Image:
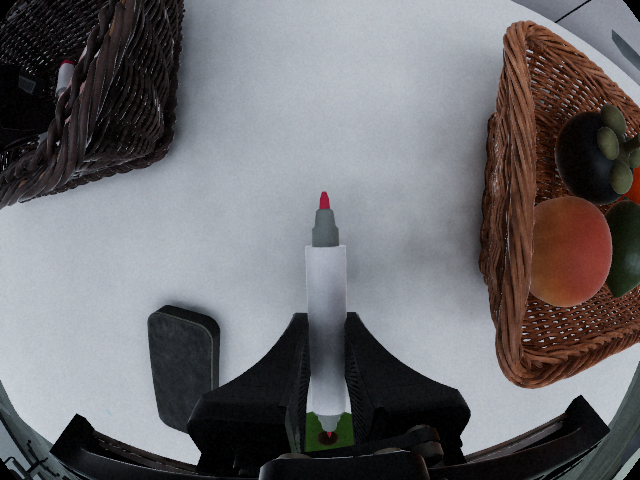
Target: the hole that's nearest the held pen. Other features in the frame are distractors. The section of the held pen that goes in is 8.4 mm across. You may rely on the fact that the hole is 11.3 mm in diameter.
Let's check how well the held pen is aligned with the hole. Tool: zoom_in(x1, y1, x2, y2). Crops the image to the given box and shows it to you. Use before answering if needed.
zoom_in(280, 380, 380, 480)
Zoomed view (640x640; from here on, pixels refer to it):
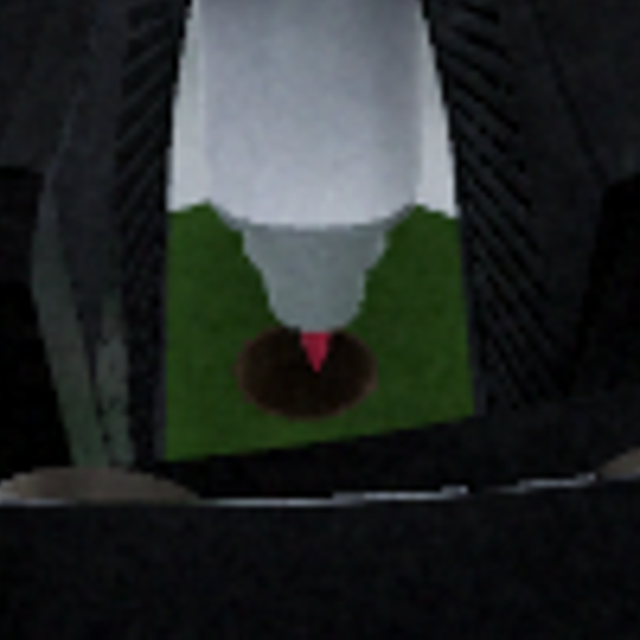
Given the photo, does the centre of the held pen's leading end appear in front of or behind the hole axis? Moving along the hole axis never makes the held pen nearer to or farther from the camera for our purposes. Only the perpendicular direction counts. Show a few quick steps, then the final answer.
Leading end at (316, 367), hole at (305, 369)
Gap along the axis ≈ 5.0 mm
Pushed straight in, it lands at (316, 403)
Its miss has a component of 33.6 px toward the viewer
Scale that way ≈ 8.13 px/mm
Offset = 33.6 / 8.13 = 4.1 mm
Final answer: in front
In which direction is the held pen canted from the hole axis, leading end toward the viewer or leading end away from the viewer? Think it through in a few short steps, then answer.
If it were straight, the held pen would be seen about 42° from end-on
It's seen about 45° from end-on
Its rear end leans 45 - 42 = 3° away from the viewer, so its leading end points toward the viewer
Final answer: toward
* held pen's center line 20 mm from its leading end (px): (314, 195)
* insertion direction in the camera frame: [0.01, 0.99, 0.10]
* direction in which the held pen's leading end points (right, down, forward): [0.03, 1.00, 0.05]
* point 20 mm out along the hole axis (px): (307, 213)
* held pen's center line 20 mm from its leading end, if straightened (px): (319, 203)
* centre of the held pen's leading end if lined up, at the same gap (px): (306, 333)
